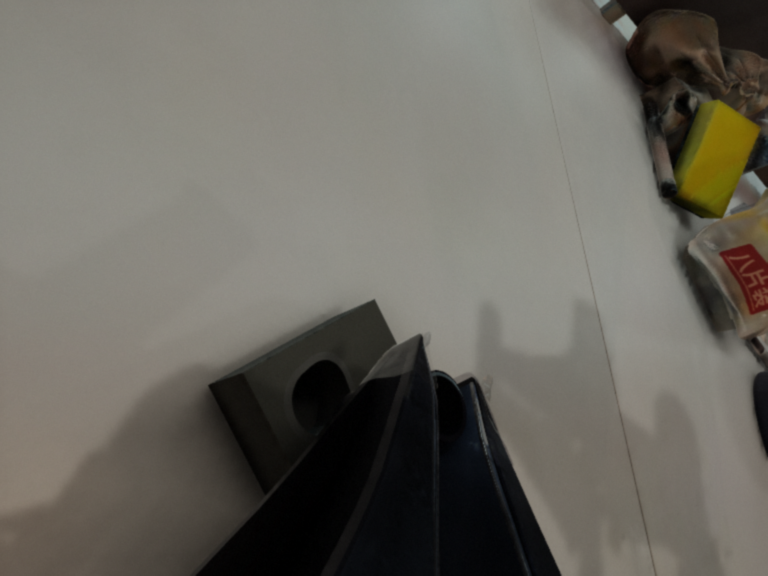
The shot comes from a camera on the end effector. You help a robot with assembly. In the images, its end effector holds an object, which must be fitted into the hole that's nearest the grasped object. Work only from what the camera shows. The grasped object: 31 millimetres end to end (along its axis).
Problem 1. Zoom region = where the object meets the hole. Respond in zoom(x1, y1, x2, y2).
zoom(280, 356, 500, 576)
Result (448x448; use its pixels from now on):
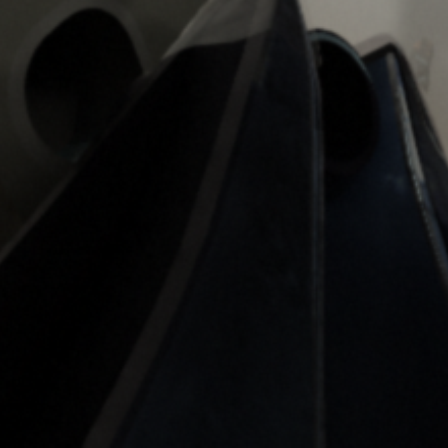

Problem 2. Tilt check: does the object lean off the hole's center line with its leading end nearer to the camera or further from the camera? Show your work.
If it were straight, the object would be seen about 35° from end-on
It's seen about 39° from end-on
Its back end leans 39 - 35 = 4° further from the camera, so its leading end points nearer to the camera
So: Nearer

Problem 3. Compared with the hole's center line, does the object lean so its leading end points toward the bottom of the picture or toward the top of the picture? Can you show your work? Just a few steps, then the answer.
Leading end at [151, 140]
30 mm back along its center line: [329, 93]
If it were straight, that would be at [322, 125]
The difference has a component of 30.5 px toward the top of the picture
At about 10.24 px/mm, that's 30.5 / 10.24 = 3.0 mm
Its back end leans asin(3.0 / 30) = 6° that way, so its leading end points toward the bottom of the picture
So: Down

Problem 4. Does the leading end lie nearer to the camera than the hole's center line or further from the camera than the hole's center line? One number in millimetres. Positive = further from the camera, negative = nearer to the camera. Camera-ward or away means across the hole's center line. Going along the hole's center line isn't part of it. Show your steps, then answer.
Leading end at [151, 140], hole at [90, 83]
Gap along the axis ≈ 7.1 mm
Pushed straight in, it lands at [120, 143]
Its miss has a component of 24.5 px further from the camera
Scale that way ≈ 6.52 px/mm
Offset = 24.5 / 6.52 = 3.8 mm
So: 3.8

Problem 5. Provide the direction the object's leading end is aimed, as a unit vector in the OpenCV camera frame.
[-0.66, 0.37, 0.66]
